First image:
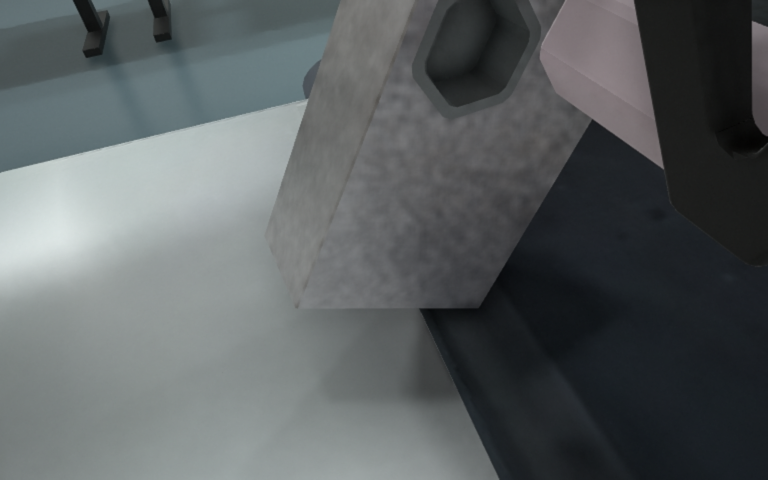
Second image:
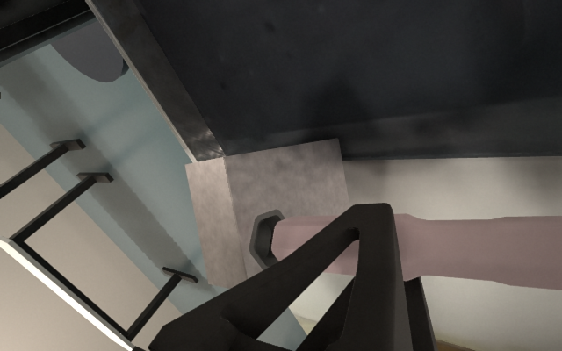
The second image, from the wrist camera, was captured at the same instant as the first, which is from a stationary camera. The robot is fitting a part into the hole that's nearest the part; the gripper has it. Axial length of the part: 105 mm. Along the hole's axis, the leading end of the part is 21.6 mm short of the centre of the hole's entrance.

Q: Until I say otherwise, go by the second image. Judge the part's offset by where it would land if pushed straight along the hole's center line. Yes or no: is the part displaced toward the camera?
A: Yes
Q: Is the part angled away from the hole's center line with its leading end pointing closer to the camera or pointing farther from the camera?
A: Closer
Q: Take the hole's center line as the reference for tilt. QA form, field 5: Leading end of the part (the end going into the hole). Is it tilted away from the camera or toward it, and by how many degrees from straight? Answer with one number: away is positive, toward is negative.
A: -1.7°
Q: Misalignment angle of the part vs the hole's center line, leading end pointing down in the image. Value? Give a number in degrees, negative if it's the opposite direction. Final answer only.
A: +1.0
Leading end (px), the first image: x=587, y=33
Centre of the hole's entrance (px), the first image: x=478, y=51
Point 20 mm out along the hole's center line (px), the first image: x=534, y=88
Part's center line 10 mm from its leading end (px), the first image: x=626, y=55
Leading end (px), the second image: x=286, y=241
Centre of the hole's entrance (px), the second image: x=272, y=240
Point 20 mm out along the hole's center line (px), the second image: x=302, y=242
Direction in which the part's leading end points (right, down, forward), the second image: [-0.74, 0.10, 0.66]
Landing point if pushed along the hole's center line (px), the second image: x=253, y=239
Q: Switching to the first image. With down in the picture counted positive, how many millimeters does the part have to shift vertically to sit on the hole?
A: 12 mm
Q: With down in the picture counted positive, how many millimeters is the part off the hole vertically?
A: -12 mm
